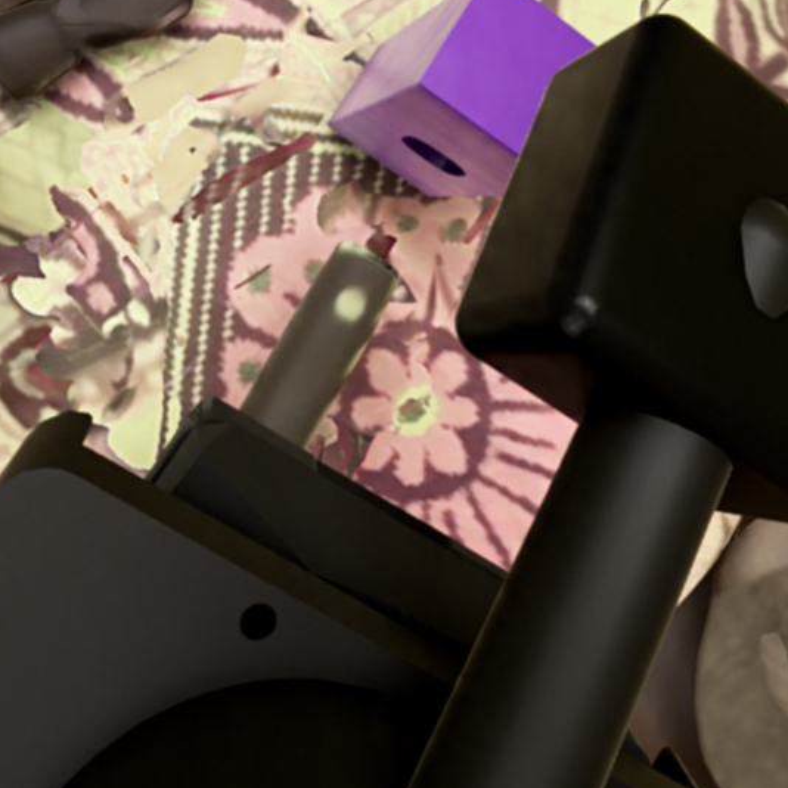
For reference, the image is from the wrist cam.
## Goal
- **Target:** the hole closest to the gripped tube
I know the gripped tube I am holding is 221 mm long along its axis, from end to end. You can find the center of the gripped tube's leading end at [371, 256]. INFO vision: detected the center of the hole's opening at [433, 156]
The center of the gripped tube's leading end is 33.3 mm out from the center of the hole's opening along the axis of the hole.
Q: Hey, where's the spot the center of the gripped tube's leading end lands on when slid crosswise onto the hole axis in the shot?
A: [371, 257]
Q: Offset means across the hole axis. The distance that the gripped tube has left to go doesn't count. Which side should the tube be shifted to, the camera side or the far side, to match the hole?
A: The far side, 5.7 mm.
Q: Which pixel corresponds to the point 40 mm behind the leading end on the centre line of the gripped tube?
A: [290, 397]
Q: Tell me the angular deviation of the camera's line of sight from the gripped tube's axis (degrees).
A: 81°
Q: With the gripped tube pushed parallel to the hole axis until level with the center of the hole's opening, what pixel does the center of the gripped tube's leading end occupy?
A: [435, 152]
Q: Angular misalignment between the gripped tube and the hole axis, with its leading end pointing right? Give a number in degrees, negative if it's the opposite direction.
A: -1
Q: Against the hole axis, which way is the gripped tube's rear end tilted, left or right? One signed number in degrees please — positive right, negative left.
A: 1
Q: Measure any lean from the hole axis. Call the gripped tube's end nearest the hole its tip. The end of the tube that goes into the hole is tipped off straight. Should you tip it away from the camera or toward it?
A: toward
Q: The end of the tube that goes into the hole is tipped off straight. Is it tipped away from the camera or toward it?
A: away
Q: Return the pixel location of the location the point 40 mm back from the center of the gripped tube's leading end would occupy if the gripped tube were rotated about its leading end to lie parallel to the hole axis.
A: [288, 394]
